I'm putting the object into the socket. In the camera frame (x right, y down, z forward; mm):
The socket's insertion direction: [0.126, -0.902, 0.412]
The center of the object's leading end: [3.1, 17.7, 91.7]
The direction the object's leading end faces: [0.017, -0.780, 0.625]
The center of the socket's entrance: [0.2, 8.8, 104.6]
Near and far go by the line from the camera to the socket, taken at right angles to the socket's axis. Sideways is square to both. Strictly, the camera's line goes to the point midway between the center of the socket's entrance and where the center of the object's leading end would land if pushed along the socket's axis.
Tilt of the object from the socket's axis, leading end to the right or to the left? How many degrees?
left, 6°
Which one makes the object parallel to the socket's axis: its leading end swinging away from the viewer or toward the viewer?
toward
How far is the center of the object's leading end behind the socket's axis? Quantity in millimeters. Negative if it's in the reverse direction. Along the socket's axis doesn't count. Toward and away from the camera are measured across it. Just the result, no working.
-8.1
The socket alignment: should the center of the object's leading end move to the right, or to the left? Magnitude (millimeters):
left, 4.5 mm
